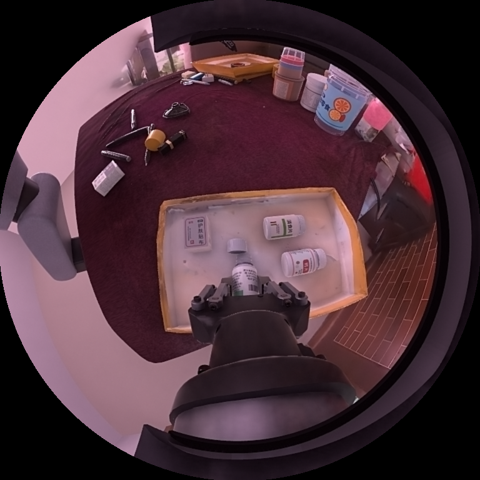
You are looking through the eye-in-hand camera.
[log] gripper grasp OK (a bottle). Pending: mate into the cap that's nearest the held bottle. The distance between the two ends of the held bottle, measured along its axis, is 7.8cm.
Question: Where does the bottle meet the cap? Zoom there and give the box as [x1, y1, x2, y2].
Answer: [190, 210, 290, 310]
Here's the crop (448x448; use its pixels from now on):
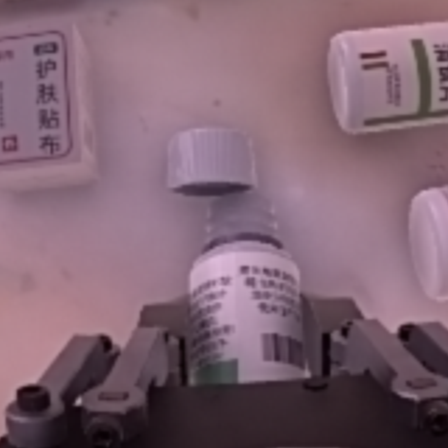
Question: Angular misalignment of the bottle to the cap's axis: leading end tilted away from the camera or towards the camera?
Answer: Away
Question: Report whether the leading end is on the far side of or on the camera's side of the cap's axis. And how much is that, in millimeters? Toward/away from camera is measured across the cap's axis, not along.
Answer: Can't tell exactly from this view: somewhere between 10.0 mm to the camera's side and 13.0 mm to the far side. I'd look again from closer, or from another side.
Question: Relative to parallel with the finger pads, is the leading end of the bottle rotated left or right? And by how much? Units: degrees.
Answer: 0°
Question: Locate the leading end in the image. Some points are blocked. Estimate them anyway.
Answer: [240, 209]
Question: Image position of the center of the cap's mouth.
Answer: [211, 189]
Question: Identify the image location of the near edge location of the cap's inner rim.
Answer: [210, 182]
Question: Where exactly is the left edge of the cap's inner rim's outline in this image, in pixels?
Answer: [171, 190]
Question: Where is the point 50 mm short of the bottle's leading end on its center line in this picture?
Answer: [248, 355]
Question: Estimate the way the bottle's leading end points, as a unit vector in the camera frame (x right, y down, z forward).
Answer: [-0.03, -0.79, 0.61]
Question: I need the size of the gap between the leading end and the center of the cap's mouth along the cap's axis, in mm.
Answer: 6.1 mm
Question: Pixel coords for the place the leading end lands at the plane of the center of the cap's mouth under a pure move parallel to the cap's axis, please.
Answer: [240, 191]
